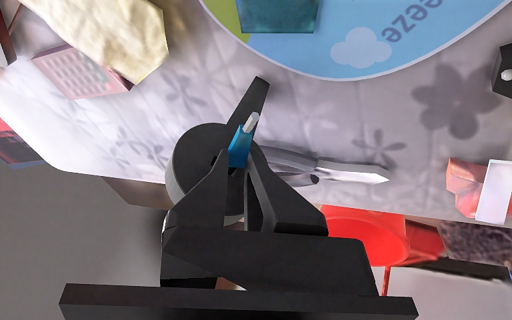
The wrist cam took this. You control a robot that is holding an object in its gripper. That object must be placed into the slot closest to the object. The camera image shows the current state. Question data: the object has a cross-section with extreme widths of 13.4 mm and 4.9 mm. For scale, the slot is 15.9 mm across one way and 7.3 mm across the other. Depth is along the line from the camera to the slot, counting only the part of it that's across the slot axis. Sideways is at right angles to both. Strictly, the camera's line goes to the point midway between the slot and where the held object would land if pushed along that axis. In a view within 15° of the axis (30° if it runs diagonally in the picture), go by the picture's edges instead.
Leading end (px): (234, 164)
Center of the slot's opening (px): (224, 166)
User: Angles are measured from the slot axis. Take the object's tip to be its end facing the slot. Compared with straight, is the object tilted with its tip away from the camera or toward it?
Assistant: It's tilted with its tip away from the camera.
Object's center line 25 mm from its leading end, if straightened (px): (251, 143)
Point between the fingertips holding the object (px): (236, 156)
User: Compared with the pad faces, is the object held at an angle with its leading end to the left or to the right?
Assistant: Left
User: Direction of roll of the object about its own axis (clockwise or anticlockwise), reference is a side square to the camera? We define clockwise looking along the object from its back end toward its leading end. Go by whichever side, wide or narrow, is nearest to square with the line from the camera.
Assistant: Anticlockwise
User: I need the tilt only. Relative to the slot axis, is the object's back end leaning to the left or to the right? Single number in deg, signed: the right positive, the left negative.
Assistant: -8
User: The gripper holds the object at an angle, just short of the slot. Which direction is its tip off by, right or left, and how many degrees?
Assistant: Right, 8 degrees
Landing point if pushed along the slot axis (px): (228, 171)
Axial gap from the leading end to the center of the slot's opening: 9.9 mm
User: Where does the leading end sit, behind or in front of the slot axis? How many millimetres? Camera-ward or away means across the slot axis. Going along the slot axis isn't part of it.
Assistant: 1.0 mm in front
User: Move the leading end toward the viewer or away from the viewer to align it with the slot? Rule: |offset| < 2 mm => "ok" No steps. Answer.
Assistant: ok
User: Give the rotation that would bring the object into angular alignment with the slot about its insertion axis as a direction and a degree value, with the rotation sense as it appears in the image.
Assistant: clockwise 17 deg
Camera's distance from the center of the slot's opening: 21.2 cm
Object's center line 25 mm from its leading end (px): (241, 144)
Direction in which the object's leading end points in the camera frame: [-0.21, 0.43, 0.88]
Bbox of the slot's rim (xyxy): [210, 155, 237, 177]
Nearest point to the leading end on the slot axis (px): (229, 158)
